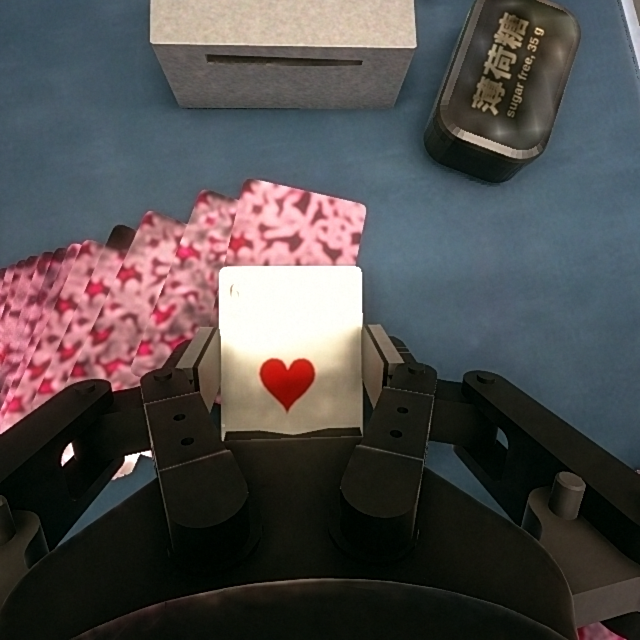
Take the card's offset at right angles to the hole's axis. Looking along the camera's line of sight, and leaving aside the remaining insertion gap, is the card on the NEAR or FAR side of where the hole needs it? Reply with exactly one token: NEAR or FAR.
FAR
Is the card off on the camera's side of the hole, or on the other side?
the other side
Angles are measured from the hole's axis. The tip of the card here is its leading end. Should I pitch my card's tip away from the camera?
Yes.
